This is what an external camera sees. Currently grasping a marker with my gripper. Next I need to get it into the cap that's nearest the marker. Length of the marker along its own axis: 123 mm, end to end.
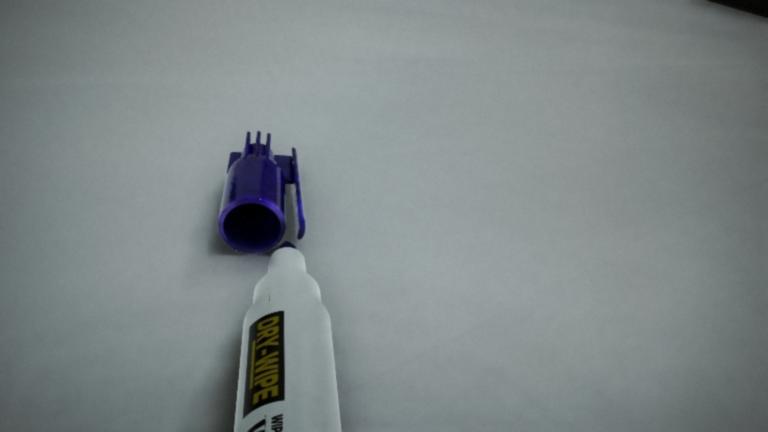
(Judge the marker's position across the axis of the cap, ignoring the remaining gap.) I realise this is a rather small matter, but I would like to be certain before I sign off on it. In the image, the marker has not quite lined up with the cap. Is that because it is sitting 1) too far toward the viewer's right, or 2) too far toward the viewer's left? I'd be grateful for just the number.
1
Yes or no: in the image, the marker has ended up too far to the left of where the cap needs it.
No
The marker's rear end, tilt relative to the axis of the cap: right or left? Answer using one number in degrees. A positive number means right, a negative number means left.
0
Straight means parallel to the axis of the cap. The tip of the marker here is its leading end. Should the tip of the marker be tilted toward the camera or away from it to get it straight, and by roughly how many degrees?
Toward the camera, 4°
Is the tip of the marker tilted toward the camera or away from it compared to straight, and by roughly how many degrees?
Away from the camera, 4°
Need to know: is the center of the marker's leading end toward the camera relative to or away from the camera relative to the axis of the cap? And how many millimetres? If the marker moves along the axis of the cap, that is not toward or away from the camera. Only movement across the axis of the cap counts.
toward, 4.1 mm
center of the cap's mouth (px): (252, 227)
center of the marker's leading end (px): (286, 243)
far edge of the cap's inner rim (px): (251, 250)
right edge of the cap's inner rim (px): (280, 228)
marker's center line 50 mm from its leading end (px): (288, 417)
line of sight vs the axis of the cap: 33 deg
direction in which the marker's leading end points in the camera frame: [-0.14, -0.47, 0.87]
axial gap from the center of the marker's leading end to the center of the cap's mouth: 12.5 mm
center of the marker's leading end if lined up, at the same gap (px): (249, 258)
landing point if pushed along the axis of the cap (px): (286, 213)
